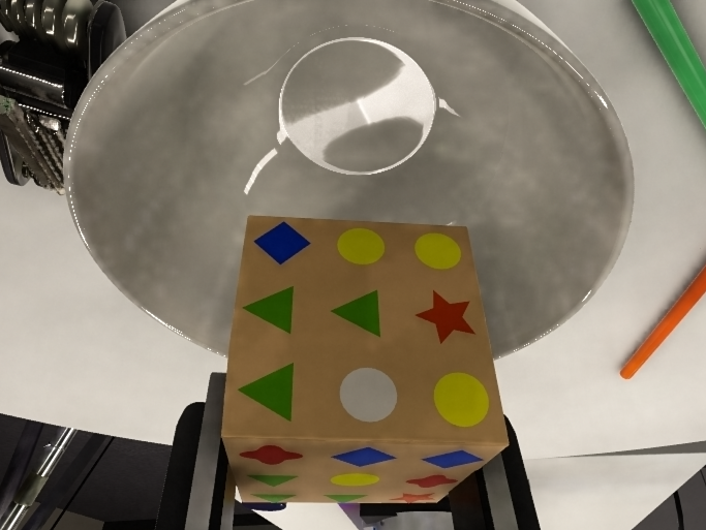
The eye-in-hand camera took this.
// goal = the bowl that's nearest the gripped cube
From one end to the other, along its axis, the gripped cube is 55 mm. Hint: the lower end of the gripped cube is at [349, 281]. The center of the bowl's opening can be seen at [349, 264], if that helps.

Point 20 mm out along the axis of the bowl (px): [345, 320]
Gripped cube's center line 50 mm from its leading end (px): [354, 457]
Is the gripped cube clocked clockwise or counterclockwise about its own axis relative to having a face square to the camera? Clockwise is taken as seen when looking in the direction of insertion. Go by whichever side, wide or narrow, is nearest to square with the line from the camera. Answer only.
Clockwise
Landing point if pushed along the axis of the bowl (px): [350, 264]
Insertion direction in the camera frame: [0.04, -0.81, 0.59]
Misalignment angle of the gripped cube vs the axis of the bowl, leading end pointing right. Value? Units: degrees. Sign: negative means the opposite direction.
-3.8
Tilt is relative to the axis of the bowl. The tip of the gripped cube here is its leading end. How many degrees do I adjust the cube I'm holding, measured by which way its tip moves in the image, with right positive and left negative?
3.8°
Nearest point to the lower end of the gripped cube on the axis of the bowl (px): [348, 281]
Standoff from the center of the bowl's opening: 6 mm
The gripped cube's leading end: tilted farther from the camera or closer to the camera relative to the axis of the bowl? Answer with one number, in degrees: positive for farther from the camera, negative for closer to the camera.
-2.1
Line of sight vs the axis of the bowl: 49.8°
